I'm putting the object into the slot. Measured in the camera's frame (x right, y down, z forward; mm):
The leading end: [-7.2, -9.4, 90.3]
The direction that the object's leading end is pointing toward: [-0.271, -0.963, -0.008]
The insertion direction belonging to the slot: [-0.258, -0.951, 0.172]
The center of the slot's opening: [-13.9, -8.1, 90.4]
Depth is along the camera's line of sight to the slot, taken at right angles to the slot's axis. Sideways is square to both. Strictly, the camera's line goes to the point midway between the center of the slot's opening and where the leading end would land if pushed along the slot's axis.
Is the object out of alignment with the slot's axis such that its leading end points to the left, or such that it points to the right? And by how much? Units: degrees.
Left, 1°
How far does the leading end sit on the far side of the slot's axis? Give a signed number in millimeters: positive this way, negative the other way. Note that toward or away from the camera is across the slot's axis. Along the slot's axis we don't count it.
-1
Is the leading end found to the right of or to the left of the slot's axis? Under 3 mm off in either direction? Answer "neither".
Right
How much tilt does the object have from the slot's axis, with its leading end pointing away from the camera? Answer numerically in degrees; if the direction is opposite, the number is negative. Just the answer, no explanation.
-10
